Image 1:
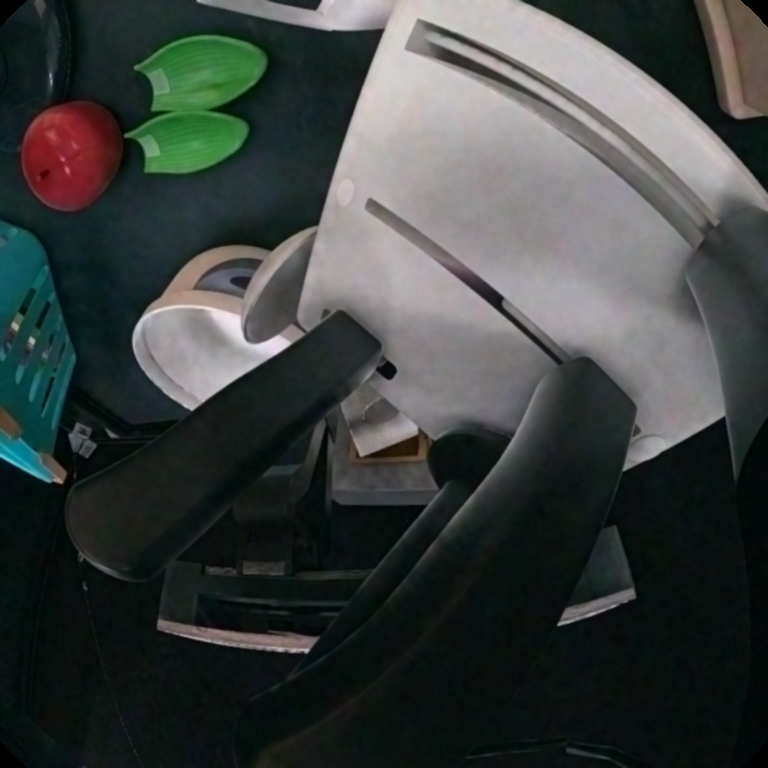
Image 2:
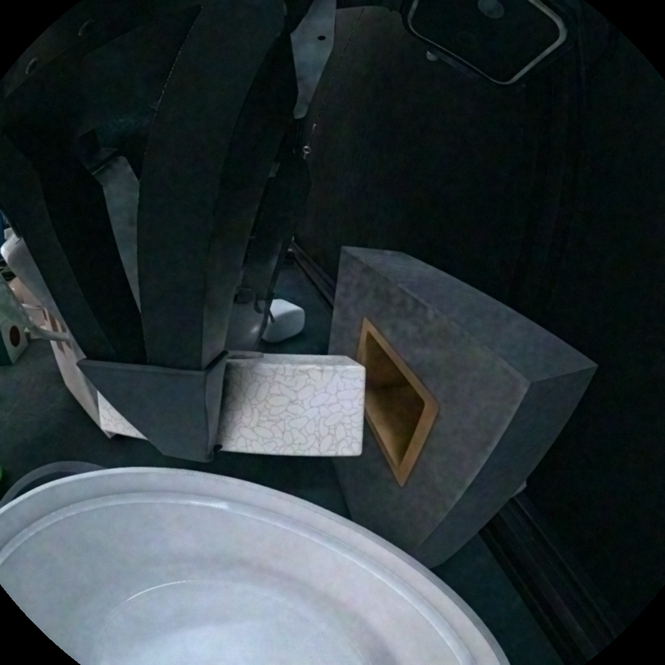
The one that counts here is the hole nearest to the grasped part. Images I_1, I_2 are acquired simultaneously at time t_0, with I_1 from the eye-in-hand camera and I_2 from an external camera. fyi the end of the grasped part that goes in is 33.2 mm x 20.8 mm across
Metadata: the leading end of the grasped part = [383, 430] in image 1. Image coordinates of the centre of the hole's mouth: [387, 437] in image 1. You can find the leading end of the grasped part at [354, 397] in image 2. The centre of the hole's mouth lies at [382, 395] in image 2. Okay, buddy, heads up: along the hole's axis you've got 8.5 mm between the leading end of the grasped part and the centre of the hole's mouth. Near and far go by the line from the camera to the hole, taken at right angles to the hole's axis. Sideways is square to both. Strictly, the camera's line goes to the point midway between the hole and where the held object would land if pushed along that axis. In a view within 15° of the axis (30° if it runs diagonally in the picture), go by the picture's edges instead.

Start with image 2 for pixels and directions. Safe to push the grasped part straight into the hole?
No. Tilt the grasped part's back end 5.0° down in the image and 11.5° closer to the camera, pivoting on its leading end. Turn it 27.3° clockwise, as seen from its back end. Then push it straight in.
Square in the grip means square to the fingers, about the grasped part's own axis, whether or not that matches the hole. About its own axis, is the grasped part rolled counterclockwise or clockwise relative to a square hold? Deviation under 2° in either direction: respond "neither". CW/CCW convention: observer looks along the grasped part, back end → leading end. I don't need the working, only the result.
counterclockwise
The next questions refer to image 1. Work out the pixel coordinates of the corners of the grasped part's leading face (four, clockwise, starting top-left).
[348, 427], [404, 405], [419, 434], [360, 457]
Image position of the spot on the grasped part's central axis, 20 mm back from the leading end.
[378, 410]
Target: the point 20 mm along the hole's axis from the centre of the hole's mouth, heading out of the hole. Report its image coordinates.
[375, 420]
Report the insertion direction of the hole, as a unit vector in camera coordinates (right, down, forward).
[0.32, 0.55, 0.77]
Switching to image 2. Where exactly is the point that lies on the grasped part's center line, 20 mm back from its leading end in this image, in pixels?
[280, 396]
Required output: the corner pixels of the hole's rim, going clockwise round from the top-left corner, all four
[367, 329], [425, 403], [398, 470], [355, 389]
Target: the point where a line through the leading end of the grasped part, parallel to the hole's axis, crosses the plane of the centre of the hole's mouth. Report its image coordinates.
[382, 394]
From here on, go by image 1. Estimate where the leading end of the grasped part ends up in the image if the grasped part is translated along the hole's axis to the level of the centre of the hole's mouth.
[388, 437]
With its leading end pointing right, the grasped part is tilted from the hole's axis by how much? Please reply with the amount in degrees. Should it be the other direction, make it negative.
-11.8
